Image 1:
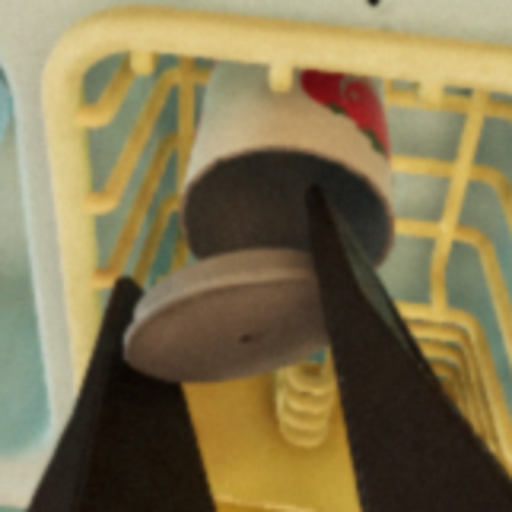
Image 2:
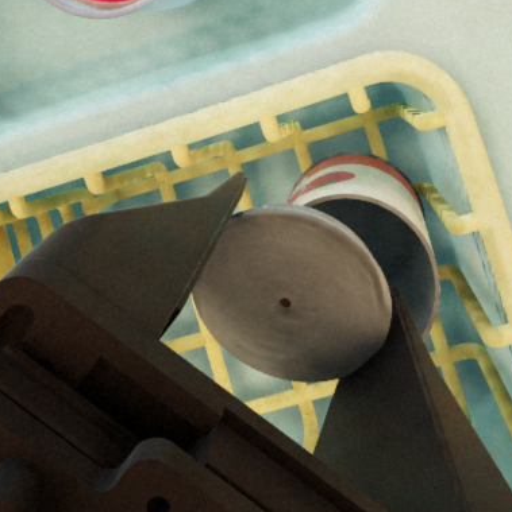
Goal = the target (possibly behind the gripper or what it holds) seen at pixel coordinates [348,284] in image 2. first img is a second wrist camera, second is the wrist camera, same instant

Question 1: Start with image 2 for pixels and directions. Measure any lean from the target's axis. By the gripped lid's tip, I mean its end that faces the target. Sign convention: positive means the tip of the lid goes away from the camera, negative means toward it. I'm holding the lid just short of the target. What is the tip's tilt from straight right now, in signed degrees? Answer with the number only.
-21

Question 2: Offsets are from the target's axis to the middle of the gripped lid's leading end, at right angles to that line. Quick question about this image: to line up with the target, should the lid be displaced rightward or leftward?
It should be displaced rightward.

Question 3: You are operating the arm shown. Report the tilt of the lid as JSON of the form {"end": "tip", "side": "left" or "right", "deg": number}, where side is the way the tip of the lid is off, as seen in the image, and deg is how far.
{"end": "tip", "side": "right", "deg": 4}

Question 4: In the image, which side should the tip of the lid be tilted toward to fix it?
Left

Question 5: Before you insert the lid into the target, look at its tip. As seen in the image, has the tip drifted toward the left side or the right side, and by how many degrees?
The right side, 4 degrees

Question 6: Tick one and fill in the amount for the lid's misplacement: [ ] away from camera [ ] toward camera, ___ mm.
Toward camera, 2.2 mm

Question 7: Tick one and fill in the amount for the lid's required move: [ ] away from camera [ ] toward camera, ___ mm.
Away from camera, 2.2 mm

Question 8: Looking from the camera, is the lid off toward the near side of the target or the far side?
Near side
